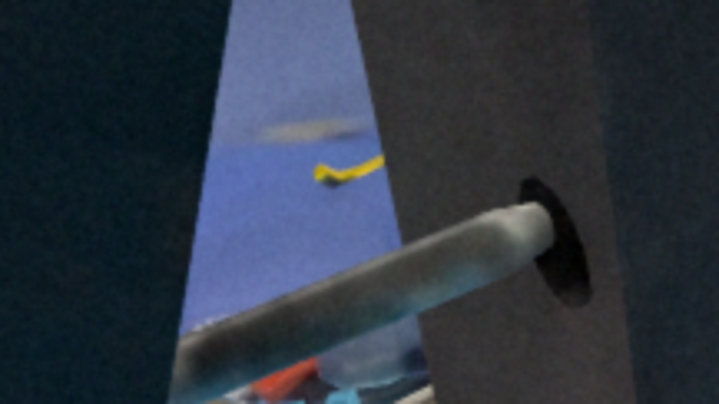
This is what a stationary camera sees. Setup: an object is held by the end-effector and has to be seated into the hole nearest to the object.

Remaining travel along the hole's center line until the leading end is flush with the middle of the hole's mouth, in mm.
1 mm
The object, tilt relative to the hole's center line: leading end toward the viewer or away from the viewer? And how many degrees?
12 degrees away
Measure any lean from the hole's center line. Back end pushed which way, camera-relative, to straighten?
Away from the camera.
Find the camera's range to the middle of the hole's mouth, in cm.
14.4 cm
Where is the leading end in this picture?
(540,224)
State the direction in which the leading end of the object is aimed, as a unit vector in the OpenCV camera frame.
[0.78, -0.41, 0.47]
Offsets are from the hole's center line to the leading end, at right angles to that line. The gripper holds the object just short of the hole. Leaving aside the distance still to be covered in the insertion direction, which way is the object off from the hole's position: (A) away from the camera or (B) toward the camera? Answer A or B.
B
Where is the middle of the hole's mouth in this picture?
(554,244)
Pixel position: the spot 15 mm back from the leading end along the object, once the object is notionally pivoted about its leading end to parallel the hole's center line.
(352,304)
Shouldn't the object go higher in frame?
No
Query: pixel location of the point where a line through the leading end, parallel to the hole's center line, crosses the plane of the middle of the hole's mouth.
(551,219)
